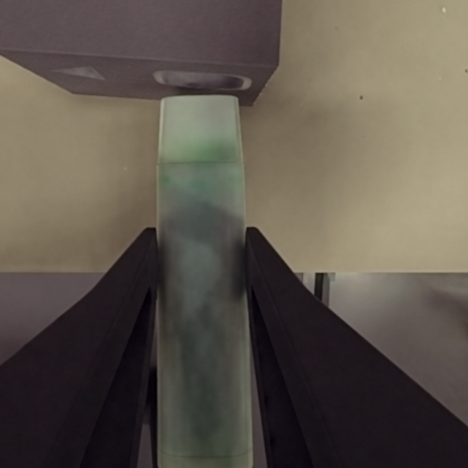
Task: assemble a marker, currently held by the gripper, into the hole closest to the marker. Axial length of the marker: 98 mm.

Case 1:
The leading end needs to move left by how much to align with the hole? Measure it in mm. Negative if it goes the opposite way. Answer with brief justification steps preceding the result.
Leading end at x=199, y=101, hole at x=202, y=81
Gap along the axis ≈ 7.3 mm
Pushed straight in, it lands at x=201, y=79
Its miss has a component of 1.1 px left
Scale that way ≈ 3.05 px/mm
Offset = 1.1 / 3.05 = 0.4 mm
So: -0.4
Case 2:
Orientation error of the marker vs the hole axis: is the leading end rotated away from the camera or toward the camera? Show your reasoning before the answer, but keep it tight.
If it were straight, the marker would be seen about 80° from end-on
It's seen about 76° from end-on
Its back end leans 80 - 76 = 4° toward the camera, so its leading end points away from the camera
So: away
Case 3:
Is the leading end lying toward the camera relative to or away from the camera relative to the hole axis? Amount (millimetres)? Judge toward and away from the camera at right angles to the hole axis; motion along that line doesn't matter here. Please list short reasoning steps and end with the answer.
Leading end at x=199, y=101, hole at x=202, y=81
Gap along the axis ≈ 7.3 mm
Pushed straight in, it lands at x=201, y=79
Its miss has a component of 1.5 px toward the camera
Scale that way ≈ 0.69 px/mm
Offset = 1.5 / 0.69 = 2.2 mm
So: toward, 2.2 mm
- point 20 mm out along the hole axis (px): x=197, y=141
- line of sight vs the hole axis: 77°
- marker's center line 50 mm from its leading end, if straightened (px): x=186, y=263
